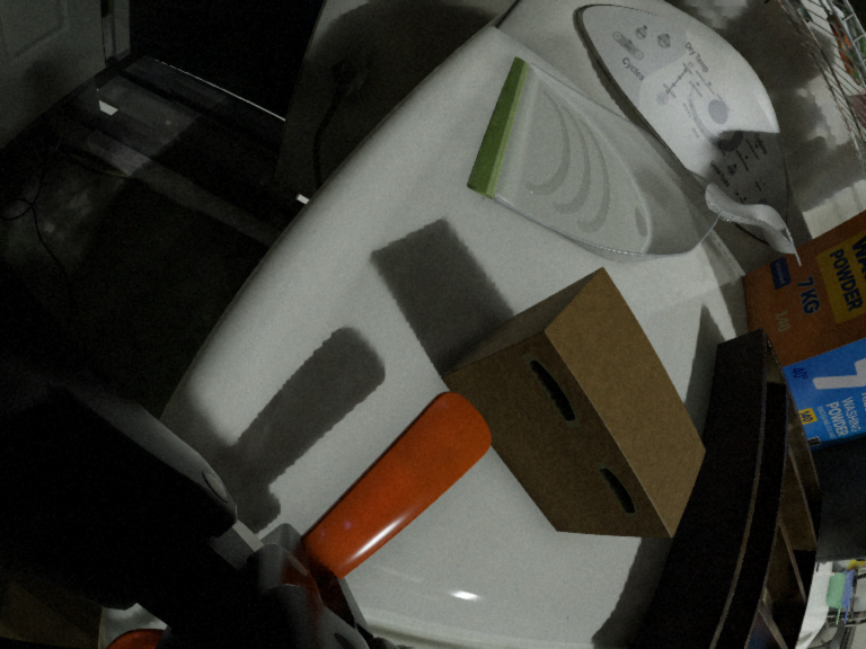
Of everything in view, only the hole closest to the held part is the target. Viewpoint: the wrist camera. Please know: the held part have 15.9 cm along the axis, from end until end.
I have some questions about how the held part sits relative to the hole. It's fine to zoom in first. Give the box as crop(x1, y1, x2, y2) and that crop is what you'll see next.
crop(260, 270, 610, 620)
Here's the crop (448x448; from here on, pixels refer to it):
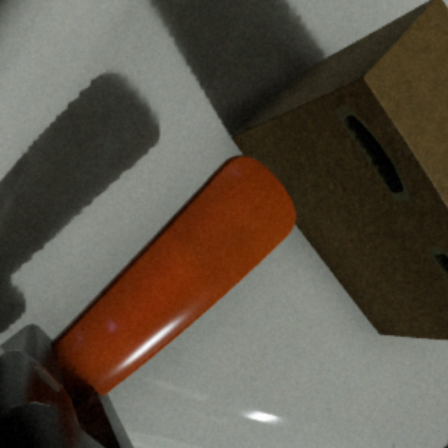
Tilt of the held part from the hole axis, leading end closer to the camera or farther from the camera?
Closer
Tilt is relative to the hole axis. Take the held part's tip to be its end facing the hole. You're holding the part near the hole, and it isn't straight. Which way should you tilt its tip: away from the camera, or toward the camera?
away
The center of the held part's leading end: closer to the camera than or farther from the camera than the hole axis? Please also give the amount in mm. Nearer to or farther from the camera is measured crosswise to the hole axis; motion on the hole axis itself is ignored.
7.3 mm farther
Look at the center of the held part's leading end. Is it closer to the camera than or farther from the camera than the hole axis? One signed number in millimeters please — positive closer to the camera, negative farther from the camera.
-7.3
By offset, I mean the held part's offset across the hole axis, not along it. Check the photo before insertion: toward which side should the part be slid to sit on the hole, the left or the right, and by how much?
The right, 13.5 mm
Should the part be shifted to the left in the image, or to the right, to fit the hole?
It should be shifted to the right.
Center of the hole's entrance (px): (376,154)
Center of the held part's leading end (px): (276,180)
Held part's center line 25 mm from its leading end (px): (199,255)
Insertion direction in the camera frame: [0.67, -0.49, 0.56]
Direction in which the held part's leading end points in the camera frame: [0.69, -0.57, 0.45]
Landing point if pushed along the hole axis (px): (323,132)
